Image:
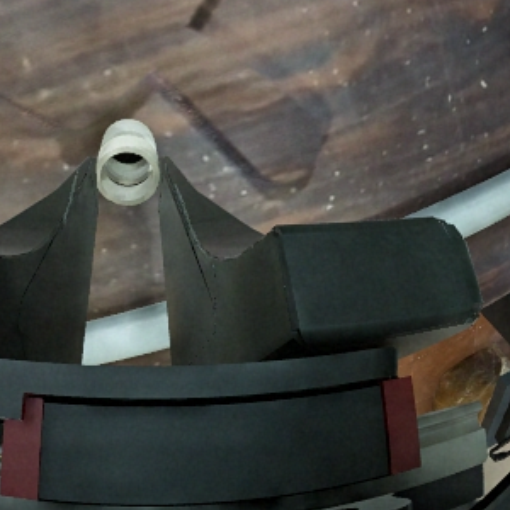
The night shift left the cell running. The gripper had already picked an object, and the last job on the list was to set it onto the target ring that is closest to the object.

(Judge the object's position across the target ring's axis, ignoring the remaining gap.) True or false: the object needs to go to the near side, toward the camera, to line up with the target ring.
False
